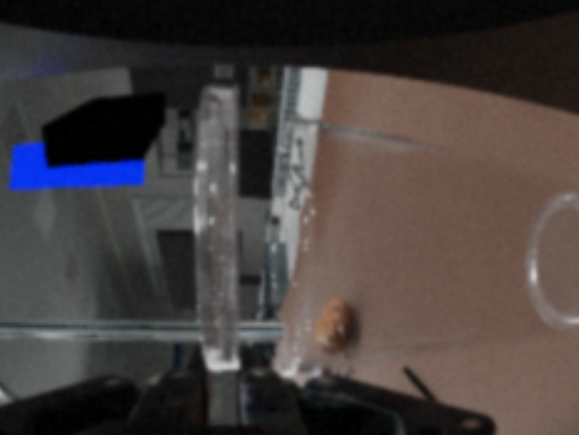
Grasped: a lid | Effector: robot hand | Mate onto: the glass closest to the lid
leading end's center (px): [239, 226]
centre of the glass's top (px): [282, 245]
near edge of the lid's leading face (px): [240, 222]
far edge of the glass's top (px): [271, 243]
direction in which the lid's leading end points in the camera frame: [1.00, -0.02, 0.04]
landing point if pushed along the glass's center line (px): [285, 227]
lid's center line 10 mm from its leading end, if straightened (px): [211, 226]
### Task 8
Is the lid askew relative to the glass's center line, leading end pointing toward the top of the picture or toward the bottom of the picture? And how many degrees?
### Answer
1° up
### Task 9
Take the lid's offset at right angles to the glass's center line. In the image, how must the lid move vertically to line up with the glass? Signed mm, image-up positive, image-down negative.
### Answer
-6.7 mm
